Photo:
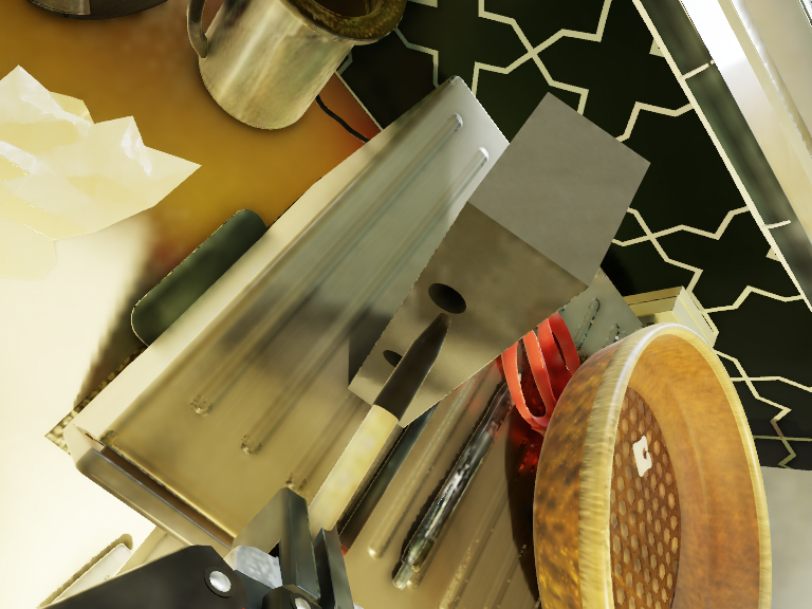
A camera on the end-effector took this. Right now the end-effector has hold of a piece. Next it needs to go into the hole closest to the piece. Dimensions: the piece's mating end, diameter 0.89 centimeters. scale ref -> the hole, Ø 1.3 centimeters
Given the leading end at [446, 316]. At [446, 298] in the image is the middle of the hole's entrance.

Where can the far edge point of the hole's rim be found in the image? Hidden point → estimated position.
[440, 308]
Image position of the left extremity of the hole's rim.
[428, 286]
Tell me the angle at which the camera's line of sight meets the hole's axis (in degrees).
58°
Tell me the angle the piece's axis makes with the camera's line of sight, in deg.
67°
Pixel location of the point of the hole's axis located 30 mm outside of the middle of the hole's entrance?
[395, 375]
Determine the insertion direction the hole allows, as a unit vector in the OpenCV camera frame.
[0.51, -0.71, 0.49]
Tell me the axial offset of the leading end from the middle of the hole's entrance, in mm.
5 mm
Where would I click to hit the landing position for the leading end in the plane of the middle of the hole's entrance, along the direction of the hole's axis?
[454, 304]
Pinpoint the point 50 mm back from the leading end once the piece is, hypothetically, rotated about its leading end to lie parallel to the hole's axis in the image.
[352, 458]
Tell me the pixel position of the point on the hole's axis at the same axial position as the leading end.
[438, 310]
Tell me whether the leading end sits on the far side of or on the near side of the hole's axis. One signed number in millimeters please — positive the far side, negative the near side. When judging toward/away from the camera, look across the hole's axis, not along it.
0
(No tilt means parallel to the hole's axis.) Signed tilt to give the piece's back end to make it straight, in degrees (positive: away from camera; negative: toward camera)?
-8°
